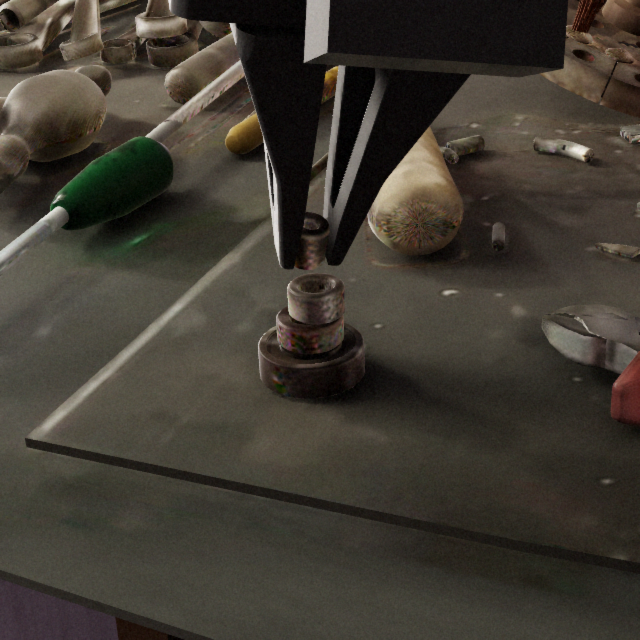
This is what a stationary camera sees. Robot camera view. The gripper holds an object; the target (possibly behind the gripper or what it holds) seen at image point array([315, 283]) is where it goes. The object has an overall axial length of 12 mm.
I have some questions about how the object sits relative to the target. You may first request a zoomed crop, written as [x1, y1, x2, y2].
[260, 190, 400, 330]
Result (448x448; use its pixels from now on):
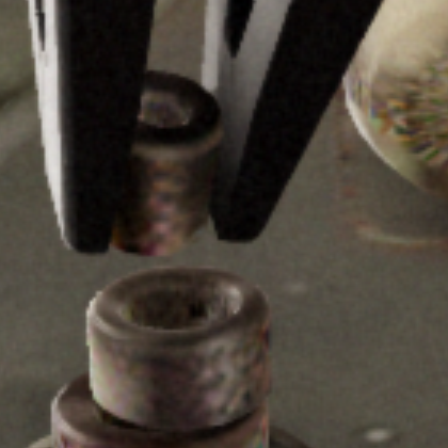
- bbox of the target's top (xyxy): [87, 261, 269, 340]
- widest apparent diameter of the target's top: 183 px
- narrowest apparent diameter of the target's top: 79 px
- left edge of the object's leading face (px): (76, 214)
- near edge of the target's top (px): (180, 341)
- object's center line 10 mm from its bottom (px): (157, 128)
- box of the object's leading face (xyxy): [77, 178, 207, 262]
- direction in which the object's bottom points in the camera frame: [-0.14, 0.75, 0.65]
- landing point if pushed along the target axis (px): (146, 302)

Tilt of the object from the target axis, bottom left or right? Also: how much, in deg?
left, 10 degrees

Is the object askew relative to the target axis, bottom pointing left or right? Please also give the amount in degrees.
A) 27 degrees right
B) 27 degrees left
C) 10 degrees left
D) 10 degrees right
C

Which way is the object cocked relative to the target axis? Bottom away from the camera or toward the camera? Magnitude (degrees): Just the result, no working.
away, 14 degrees

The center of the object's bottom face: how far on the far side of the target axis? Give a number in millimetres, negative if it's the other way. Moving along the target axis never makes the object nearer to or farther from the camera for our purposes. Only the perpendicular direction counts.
-0.1

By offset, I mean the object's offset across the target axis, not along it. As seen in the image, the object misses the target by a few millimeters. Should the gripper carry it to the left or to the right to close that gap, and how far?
To the right, 2.7 mm

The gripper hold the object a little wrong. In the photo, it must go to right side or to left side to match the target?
Right side
